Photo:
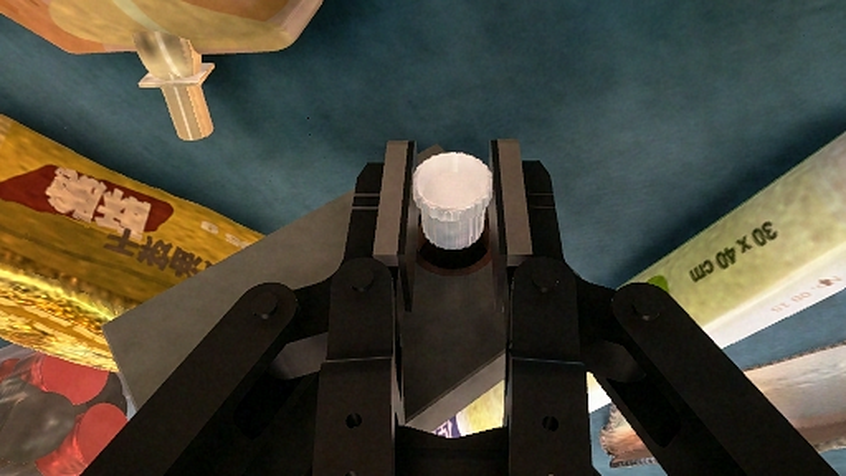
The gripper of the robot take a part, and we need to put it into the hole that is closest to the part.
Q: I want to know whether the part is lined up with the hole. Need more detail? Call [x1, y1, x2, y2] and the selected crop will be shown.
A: [350, 110, 570, 330]
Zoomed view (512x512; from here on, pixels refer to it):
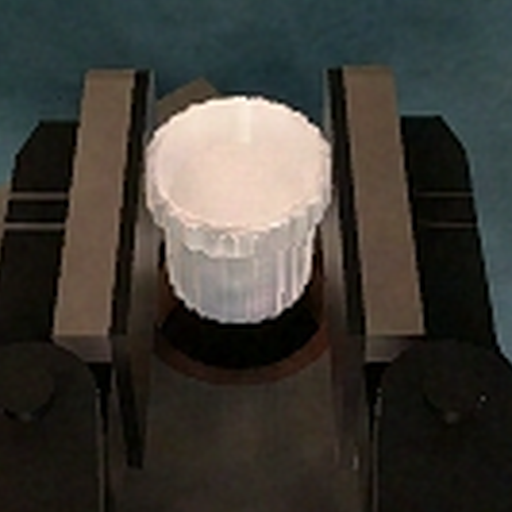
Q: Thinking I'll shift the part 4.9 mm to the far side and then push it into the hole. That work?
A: Yes. It's already straight, so go ahead.
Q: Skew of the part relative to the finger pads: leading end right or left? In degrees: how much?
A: 0.0°
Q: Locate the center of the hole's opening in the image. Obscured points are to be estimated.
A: (238, 296)
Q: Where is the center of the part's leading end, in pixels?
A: (239, 269)
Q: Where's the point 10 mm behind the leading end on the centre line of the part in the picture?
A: (238, 210)
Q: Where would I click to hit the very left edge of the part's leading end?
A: (167, 271)
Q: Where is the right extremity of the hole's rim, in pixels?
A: (327, 295)
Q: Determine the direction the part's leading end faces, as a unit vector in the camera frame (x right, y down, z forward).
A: [0.05, 0.61, 0.79]
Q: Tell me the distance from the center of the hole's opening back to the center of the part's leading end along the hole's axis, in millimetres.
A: 11.3 mm
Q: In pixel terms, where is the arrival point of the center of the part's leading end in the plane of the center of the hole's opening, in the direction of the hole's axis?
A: (240, 329)
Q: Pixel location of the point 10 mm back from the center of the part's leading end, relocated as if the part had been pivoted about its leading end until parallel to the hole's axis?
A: (238, 210)
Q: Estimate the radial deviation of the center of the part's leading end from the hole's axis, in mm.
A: 4.9 mm
